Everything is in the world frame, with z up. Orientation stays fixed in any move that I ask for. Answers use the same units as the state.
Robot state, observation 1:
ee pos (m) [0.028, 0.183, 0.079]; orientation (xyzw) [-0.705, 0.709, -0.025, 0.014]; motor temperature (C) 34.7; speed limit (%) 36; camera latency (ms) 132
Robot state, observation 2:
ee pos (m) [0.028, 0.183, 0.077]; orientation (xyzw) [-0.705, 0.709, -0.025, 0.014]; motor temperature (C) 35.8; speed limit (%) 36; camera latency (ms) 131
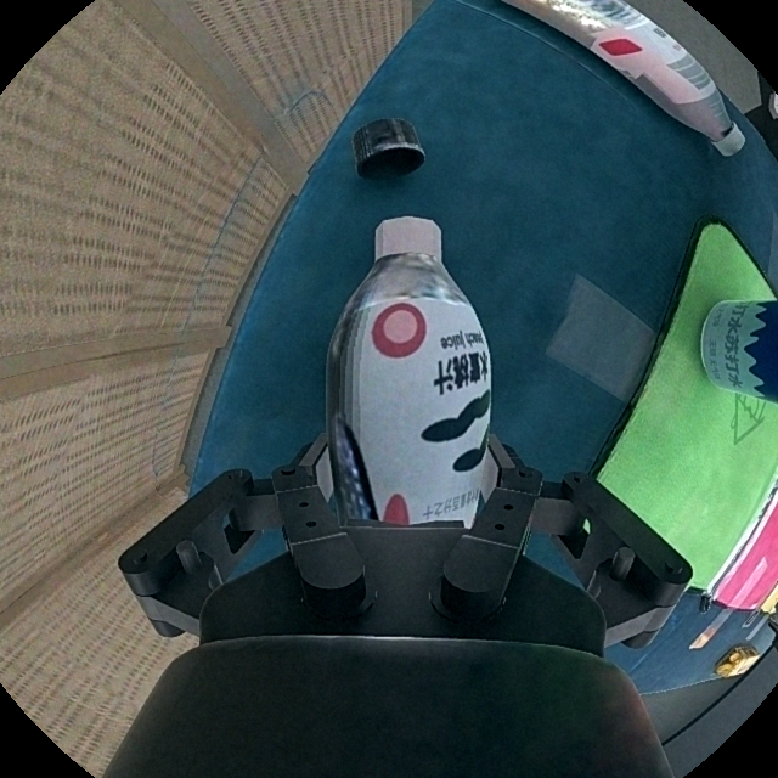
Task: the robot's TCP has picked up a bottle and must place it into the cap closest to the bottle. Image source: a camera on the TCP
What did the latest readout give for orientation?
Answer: [-0.705, 0.709, -0.025, 0.014]

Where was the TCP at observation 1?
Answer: [0.028, 0.183, 0.079]
